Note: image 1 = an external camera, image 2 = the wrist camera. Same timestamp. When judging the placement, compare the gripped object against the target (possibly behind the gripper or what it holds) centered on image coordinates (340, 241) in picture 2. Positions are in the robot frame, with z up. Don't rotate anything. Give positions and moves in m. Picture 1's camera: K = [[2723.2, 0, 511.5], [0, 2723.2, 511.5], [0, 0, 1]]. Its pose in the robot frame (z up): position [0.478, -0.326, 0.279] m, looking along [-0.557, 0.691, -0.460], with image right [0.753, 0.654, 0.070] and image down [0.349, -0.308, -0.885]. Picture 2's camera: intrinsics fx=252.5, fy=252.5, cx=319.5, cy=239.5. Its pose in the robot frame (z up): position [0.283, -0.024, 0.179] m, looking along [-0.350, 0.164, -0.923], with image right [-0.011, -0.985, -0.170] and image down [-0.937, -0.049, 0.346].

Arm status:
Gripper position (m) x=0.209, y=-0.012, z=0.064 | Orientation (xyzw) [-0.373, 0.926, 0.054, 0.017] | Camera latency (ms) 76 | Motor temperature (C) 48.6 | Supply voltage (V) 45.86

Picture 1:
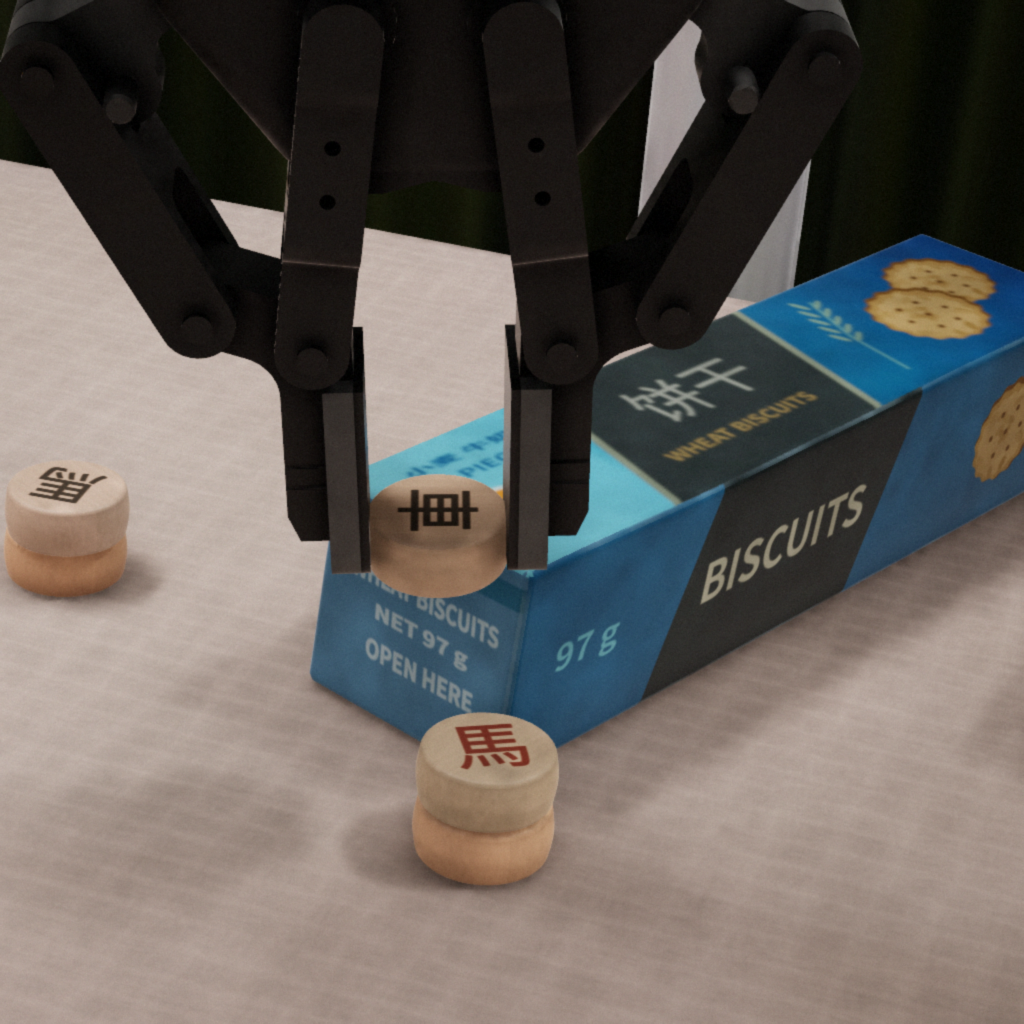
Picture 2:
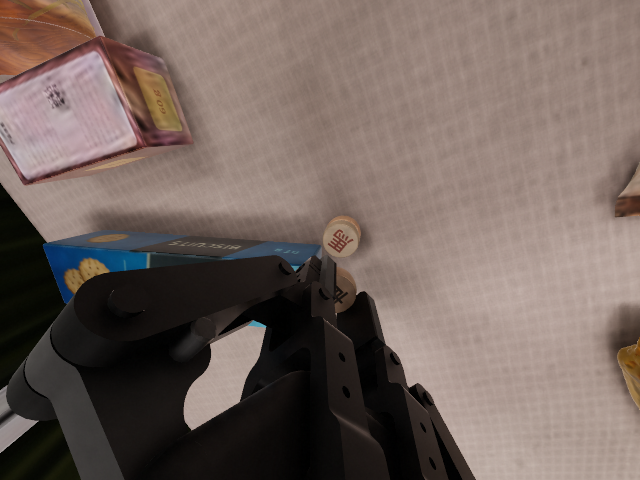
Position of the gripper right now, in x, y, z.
x=0.209, y=-0.012, z=0.064
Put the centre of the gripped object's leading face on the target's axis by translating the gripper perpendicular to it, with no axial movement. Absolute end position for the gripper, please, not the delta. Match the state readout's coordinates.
x=0.224, y=-0.013, z=0.064
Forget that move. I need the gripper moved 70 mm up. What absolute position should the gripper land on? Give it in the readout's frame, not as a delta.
x=0.209, y=-0.012, z=0.134
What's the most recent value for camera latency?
76 ms
